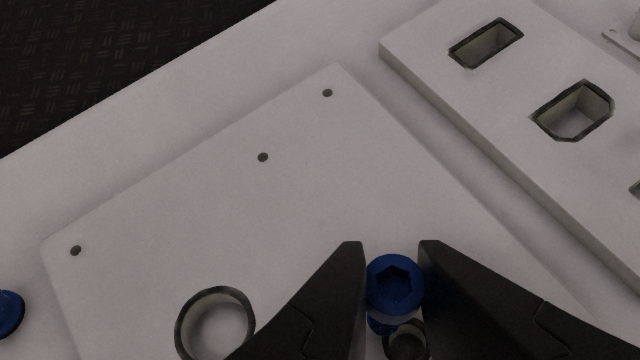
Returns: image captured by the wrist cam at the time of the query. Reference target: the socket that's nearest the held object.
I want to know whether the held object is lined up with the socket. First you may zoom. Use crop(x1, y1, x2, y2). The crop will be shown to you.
crop(300, 200, 460, 360)
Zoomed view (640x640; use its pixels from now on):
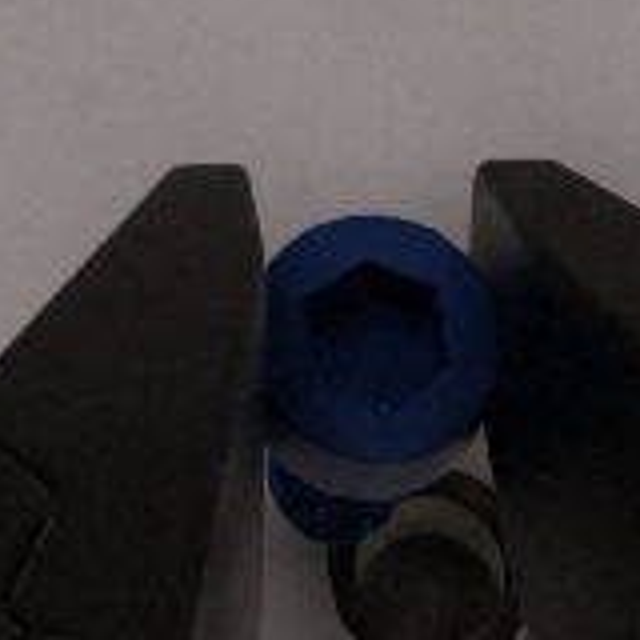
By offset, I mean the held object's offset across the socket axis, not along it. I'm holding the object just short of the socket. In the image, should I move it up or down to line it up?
down
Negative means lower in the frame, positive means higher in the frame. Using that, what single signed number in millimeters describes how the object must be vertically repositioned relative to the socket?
-5.2 mm
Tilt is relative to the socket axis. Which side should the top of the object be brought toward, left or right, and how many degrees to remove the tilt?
Left, 6°
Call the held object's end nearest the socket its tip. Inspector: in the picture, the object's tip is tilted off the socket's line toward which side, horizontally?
Left
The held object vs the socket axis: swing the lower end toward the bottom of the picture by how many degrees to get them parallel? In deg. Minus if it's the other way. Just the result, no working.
1
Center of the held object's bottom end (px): (333, 476)
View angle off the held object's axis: 15°
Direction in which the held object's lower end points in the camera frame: [0.03, 0.49, 0.87]
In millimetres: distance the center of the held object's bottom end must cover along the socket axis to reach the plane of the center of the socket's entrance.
Can't tell exactly when looking along the axis: probably 0 to 13 mm. A side view would settle it.
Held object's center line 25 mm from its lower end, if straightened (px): (314, 345)
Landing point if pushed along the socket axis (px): (334, 486)
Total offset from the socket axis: 7.5 mm
